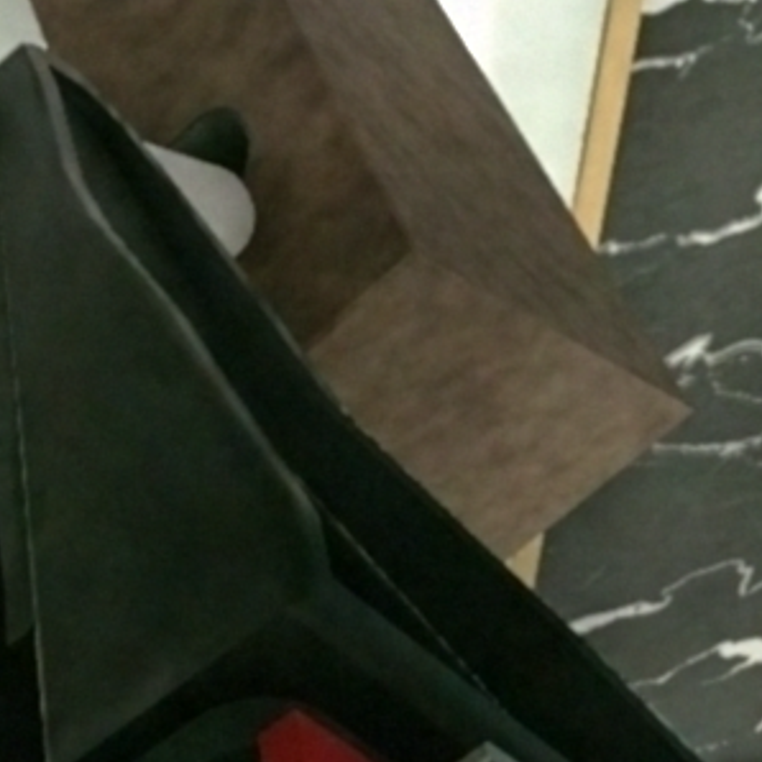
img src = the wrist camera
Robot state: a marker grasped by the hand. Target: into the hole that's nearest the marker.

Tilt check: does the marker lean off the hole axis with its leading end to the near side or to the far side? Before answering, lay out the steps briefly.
If it were straight, the marker would be seen about 46° from end-on
It's seen about 34° from end-on
Its tail end leans 46 - 34 = 12° to the near side, so its leading end points to the far side
So: Far side
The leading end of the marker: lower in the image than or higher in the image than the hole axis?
Lower
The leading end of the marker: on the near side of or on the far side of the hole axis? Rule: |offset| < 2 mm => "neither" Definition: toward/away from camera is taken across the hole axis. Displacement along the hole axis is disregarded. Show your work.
Leading end at (208, 229), hole at (198, 169)
Gap along the axis ≈ 2.5 mm
Pushed straight in, it lands at (223, 236)
Its miss has a component of 51.7 px to the near side
Scale that way ≈ 6.41 px/mm
Offset = 51.7 / 6.41 = 8.1 mm
So: Near side
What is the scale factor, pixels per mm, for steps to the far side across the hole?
6.2
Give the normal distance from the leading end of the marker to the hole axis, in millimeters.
9.6 mm
